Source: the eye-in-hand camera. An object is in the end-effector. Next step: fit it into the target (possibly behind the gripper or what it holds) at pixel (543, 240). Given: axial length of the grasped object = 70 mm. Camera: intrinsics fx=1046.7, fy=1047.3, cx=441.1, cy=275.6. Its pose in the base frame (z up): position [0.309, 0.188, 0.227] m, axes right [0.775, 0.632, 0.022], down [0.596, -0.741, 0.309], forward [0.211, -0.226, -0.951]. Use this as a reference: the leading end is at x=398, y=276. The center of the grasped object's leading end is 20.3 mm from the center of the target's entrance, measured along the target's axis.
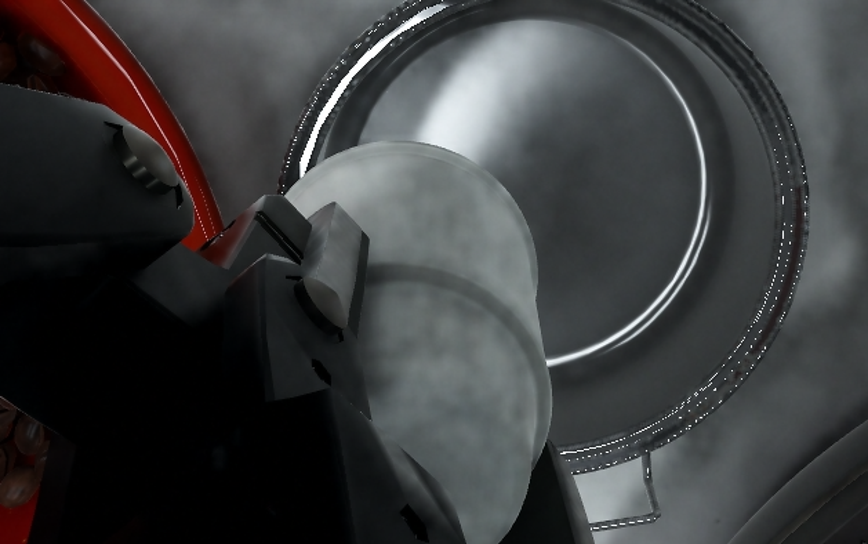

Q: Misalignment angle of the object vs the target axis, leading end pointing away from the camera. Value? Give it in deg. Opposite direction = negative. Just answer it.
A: -1
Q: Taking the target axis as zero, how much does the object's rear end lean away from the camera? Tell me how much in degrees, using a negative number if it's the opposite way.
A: 1
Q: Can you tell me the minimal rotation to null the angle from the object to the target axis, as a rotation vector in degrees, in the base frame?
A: [0, -1, 0]
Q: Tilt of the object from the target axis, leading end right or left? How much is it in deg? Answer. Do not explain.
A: left, 1°
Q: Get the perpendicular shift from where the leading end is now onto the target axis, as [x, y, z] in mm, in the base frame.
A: [20.4, 16.8, 0.0]
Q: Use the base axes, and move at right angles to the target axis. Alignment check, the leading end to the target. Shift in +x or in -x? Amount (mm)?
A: +x, 20.4 mm
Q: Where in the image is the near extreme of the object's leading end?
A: x=371, y=141
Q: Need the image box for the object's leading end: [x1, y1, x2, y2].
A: [260, 140, 535, 400]
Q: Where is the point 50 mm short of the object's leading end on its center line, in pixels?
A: x=397, y=407
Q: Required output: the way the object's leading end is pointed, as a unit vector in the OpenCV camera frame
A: [-0.04, -0.32, 0.95]
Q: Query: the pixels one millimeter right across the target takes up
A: 5.4
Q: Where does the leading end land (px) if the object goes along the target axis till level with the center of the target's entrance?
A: x=400, y=242
